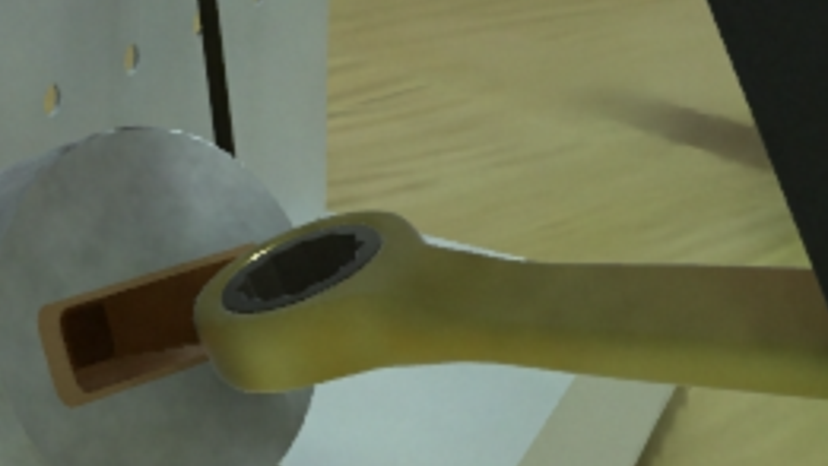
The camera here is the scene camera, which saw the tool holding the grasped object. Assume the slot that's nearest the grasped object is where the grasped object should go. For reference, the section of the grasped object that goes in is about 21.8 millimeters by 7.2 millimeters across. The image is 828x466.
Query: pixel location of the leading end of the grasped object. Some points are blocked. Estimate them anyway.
(239, 294)

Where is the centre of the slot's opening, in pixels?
(166, 322)

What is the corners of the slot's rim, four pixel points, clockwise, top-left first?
(55, 311), (246, 252), (268, 331), (79, 396)

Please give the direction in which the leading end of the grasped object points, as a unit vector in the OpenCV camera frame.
[-0.60, -0.05, 0.80]

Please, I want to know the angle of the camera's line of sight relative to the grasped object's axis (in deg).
38°

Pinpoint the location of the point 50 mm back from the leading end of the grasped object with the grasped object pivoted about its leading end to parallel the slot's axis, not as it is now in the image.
(641, 215)

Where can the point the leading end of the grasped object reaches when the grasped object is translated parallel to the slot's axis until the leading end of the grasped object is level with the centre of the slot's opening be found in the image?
(220, 297)

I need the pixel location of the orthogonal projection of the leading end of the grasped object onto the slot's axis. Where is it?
(184, 318)

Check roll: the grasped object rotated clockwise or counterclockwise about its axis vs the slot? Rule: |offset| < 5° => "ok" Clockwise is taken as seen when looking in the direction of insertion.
Counterclockwise

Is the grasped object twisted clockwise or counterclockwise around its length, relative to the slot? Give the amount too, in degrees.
Counterclockwise, 17°

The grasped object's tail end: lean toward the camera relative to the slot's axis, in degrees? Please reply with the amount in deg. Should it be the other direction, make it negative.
-1

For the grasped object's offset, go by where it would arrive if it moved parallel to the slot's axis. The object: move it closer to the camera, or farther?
Closer

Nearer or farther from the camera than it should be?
farther

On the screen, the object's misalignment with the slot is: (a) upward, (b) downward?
(a) upward
